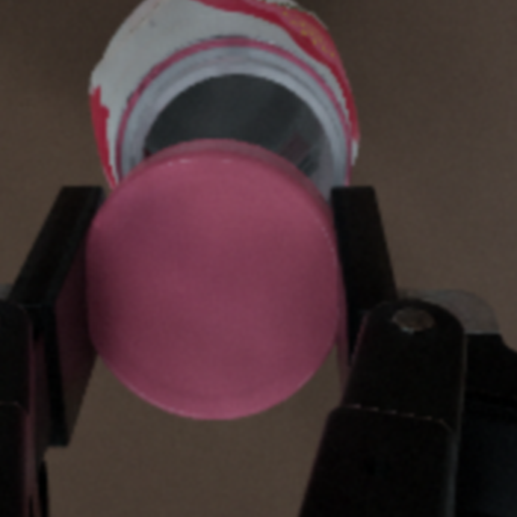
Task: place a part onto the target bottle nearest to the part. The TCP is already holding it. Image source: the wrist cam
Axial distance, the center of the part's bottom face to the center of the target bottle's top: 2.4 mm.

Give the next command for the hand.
Tilt the part's back end 5° right, pivoting on its leading end. Move the part 3.4 mm right and 14.7 mm up in the image. Then push it straight on.
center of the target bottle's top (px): (237, 170)
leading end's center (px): (215, 266)
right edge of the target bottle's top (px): (346, 169)
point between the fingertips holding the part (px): (218, 240)
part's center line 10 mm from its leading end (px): (211, 283)
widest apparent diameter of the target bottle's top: 219 px
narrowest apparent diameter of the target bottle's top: 215 px
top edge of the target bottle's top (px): (237, 60)
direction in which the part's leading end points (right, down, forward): [0.06, -0.01, 1.00]
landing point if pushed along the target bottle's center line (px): (215, 262)
